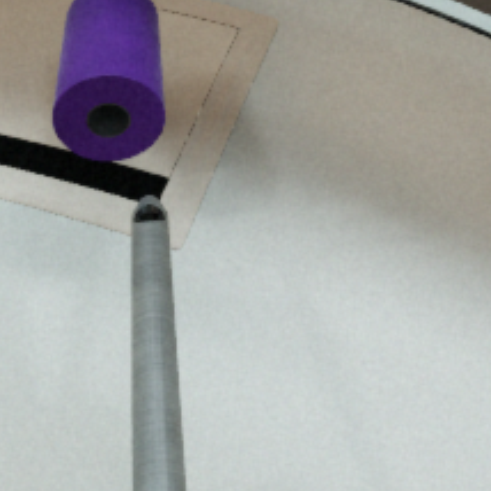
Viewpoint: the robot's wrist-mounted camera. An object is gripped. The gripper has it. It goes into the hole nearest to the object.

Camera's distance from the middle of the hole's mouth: 18.3 cm
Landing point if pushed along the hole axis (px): x=146, y=114
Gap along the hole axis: 34.5 mm
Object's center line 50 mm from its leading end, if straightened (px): x=157, y=393
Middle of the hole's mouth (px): x=108, y=120
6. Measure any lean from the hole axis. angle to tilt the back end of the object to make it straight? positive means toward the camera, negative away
-11°
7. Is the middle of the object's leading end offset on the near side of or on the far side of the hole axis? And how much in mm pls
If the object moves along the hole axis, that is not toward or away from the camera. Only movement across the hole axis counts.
Near side, 1.9 mm
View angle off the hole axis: 36°
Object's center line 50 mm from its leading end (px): x=154, y=362
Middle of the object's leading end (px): x=149, y=203
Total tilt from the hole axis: 11°
